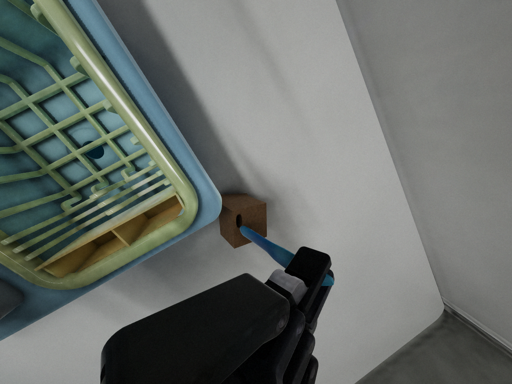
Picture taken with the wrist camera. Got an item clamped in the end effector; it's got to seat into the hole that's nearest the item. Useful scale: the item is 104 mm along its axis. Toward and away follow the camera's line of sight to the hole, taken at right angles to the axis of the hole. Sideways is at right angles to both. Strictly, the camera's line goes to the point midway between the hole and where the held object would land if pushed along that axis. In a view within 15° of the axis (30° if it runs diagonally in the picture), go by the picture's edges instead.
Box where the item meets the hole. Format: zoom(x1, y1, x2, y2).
zoom(190, 150, 290, 250)
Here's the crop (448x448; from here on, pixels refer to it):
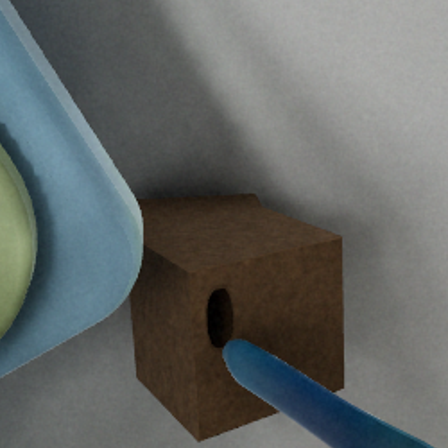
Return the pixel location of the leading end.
(226, 352)
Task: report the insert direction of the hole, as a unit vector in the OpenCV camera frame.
[-0.55, -0.17, 0.82]
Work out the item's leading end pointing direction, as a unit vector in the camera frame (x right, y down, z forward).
[-0.61, -0.17, 0.78]
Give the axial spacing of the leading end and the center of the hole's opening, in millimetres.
7
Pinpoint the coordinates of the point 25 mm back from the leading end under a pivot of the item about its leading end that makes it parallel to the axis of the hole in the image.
(279, 392)
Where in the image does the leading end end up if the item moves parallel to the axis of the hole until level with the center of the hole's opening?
(213, 342)
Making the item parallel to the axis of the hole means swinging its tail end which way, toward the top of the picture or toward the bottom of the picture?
down
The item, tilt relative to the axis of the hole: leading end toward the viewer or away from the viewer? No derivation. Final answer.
toward
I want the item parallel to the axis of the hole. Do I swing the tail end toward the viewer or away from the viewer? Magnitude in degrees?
3 deg toward
